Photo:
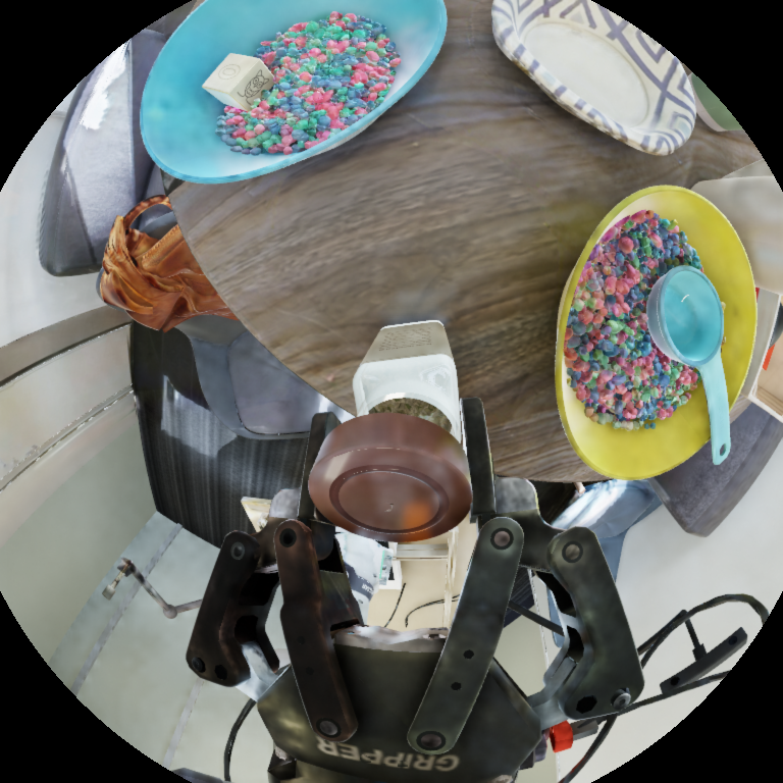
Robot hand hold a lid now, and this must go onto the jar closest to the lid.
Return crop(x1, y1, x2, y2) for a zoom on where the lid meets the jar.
crop(290, 360, 520, 590)
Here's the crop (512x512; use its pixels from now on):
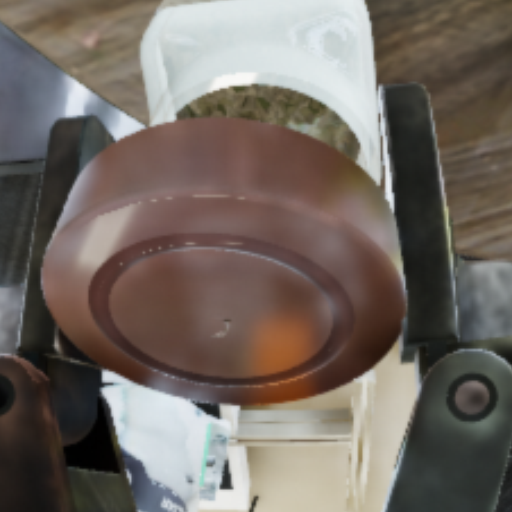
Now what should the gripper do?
Swing the lid's tail end 8 deg to the near side, pivoting on its leading end. Move the lid 2.9 mm right and 2.0 mm to the far side. Then push it straight on.
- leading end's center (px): (229, 247)
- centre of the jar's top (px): (257, 182)
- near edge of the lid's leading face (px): (244, 116)
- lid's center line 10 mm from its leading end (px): (221, 307)
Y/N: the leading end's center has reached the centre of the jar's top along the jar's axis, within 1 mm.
no
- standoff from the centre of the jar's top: 18.9 mm
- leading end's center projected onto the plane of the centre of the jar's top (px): (241, 169)
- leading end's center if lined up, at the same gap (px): (249, 261)
